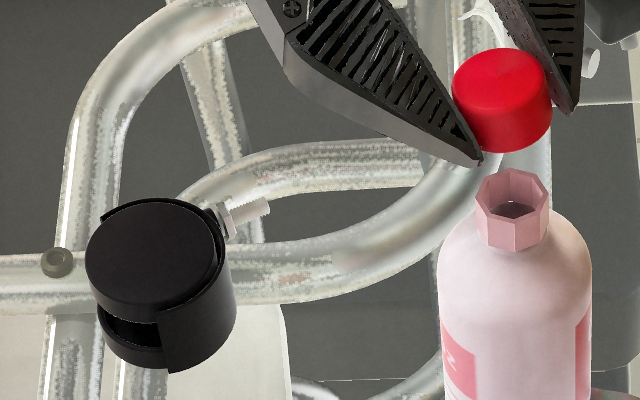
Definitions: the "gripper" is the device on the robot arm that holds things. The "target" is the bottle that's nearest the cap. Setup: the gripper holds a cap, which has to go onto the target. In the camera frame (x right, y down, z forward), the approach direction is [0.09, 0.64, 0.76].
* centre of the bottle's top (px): (512, 195)
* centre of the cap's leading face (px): (506, 121)
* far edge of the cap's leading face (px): (505, 88)
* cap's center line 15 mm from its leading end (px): (497, 79)
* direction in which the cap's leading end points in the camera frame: [0.20, 0.67, 0.72]
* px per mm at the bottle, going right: 3.9
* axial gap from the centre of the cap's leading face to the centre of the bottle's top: 26.0 mm
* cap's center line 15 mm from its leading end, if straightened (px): (504, 80)
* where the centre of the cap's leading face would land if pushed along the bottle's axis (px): (508, 188)
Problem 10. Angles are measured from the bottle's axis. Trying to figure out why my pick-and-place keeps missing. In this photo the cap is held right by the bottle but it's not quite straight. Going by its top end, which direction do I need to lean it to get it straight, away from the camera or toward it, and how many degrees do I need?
Toward the camera, 3.0°
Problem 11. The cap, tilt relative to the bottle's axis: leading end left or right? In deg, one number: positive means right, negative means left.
6.7
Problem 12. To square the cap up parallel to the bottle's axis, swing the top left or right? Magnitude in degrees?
right, 6.7°
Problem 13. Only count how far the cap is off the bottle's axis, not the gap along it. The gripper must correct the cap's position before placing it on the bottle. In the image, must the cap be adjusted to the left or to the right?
To the right
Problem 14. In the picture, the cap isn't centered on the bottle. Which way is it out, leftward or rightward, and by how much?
Leftward, 0.9 mm
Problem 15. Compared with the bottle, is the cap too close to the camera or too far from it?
Too far
